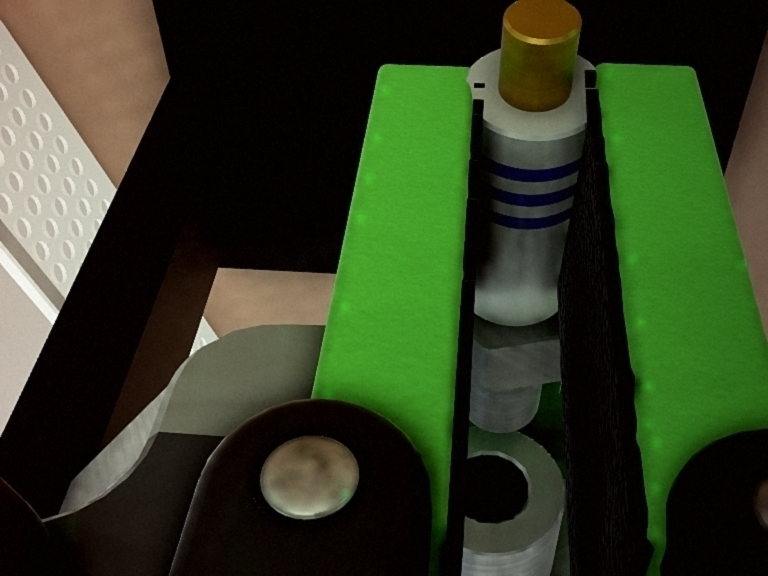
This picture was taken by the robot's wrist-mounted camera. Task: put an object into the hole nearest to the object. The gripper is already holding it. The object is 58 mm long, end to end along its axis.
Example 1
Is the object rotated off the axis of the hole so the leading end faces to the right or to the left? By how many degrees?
1° left
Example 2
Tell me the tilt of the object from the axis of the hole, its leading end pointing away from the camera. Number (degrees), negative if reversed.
8
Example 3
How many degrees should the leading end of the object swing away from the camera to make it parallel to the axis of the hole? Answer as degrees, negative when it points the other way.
-8
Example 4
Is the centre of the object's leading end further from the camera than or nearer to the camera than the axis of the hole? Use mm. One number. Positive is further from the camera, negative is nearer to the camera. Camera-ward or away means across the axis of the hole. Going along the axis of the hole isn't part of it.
5
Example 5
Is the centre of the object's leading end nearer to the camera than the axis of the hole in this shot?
no
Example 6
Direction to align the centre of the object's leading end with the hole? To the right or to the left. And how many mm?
0 mm
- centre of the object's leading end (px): [498, 399]
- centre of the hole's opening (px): [489, 486]
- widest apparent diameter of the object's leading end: 80 px
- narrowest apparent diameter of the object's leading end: 68 px
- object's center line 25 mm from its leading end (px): [512, 279]
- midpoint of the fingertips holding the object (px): [523, 173]
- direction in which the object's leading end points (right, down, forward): [0.04, 0.60, 0.80]
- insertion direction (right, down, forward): [0.03, 0.71, 0.70]
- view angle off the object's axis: 30°
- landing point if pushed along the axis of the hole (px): [493, 457]
